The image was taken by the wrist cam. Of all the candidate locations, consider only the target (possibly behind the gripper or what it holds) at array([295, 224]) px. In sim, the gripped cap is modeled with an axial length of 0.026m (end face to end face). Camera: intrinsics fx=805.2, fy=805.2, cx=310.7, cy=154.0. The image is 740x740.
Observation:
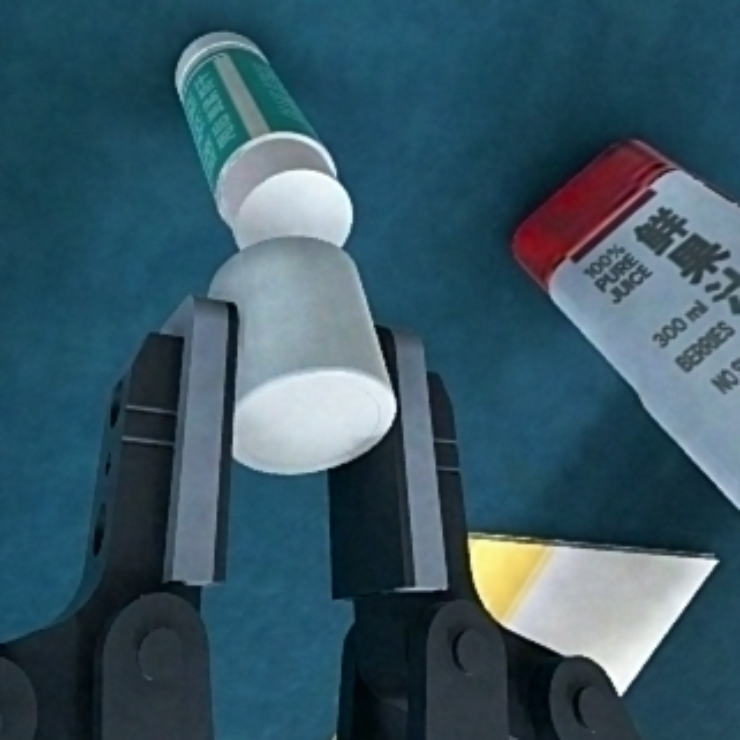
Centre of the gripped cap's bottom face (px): [284, 290]
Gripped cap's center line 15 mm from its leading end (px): [298, 364]
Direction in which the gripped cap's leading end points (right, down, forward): [-0.17, -0.62, 0.77]
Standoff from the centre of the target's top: 14.3 mm
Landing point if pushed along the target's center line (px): [266, 246]

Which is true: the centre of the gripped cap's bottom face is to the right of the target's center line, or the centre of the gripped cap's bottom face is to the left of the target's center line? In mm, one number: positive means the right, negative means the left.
-6.3

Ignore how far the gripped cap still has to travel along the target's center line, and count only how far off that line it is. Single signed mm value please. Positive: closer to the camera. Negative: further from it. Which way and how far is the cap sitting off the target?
-1.7

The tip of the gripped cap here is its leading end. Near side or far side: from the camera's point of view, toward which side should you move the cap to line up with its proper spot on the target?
Near side

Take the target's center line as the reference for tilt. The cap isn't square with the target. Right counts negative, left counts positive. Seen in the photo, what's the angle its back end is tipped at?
9°

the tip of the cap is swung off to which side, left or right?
right

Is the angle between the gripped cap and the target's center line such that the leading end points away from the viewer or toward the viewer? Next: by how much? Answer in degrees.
11 deg toward

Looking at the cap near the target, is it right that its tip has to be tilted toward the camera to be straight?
No
